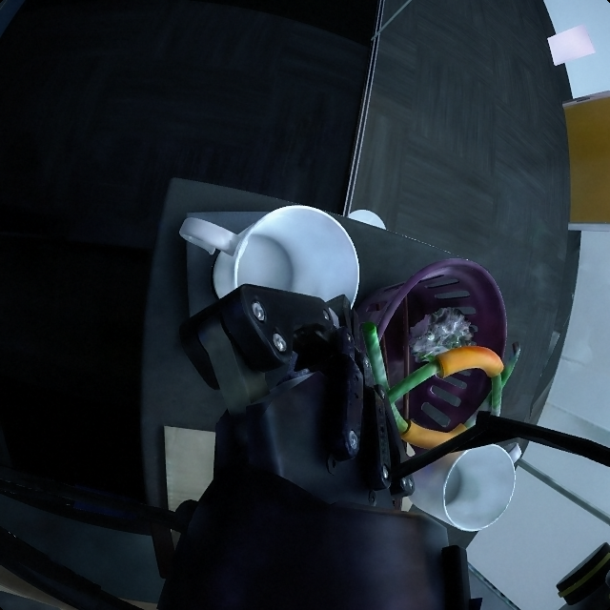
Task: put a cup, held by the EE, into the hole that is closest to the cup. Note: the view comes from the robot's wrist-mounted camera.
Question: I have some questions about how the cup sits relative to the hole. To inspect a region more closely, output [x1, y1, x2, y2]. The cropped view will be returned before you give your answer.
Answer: [180, 210, 330, 360]
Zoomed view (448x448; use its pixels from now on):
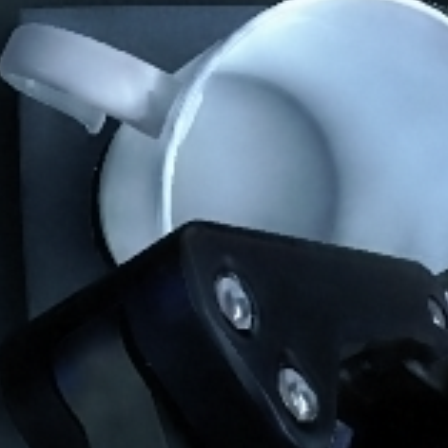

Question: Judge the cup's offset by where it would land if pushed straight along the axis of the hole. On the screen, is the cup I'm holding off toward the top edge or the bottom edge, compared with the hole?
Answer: top

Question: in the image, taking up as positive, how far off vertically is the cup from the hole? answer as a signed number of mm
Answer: +3.4 mm

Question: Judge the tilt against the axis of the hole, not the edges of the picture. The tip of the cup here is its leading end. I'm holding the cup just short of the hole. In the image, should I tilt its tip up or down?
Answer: Up

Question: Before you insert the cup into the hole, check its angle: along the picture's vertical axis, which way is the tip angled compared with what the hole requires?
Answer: Down

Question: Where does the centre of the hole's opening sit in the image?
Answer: [212, 205]

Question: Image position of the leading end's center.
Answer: [219, 195]

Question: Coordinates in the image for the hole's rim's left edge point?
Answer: [86, 210]

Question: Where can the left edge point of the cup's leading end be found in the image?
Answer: [96, 200]

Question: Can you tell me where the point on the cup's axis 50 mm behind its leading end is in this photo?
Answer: [297, 197]

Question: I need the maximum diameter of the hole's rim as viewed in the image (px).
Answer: 250 px

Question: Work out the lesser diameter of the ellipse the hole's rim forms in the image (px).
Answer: 240 px

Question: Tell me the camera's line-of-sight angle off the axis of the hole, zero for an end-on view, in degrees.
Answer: 8 degrees

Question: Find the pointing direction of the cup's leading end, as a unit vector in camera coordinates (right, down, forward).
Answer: [-0.48, -0.10, 0.87]

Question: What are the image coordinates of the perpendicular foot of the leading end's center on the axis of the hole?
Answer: [216, 208]

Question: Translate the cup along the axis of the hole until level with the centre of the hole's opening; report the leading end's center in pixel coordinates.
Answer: [215, 193]
